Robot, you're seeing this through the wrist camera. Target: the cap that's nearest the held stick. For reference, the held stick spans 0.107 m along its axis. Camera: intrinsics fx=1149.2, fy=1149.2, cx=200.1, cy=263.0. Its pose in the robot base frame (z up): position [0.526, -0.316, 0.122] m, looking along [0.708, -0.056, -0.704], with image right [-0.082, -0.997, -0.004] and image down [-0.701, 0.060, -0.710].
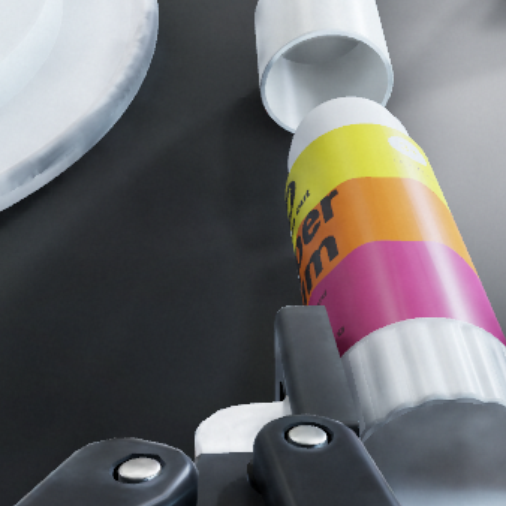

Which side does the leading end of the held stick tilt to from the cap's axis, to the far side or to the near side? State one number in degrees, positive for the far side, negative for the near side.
14
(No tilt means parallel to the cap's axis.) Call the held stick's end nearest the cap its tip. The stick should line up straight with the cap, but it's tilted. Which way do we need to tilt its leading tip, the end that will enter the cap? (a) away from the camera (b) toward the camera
b
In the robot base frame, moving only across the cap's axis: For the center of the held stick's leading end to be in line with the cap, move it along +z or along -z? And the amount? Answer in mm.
-z, 0.5 mm
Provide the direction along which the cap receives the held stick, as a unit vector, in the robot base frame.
[1.00, -0.06, 0.00]
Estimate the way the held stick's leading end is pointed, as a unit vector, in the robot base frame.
[0.97, -0.06, -0.25]
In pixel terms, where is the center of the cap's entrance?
[326, 86]
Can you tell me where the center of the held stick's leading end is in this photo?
[346, 148]
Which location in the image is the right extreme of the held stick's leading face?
[401, 136]
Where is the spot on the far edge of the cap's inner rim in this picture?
[334, 133]
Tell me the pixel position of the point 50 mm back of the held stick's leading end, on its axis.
[381, 266]
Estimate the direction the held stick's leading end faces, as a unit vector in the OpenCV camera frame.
[-0.01, -0.51, 0.86]
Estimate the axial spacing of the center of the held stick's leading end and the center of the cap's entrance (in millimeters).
22.8 mm
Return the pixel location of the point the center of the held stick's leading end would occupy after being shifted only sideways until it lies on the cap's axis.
[336, 149]
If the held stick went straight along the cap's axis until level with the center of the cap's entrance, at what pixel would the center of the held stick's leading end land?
[335, 84]
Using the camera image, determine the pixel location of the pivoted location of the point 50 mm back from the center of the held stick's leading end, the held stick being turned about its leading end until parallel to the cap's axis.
[376, 321]
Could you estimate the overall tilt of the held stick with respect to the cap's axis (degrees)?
14 deg
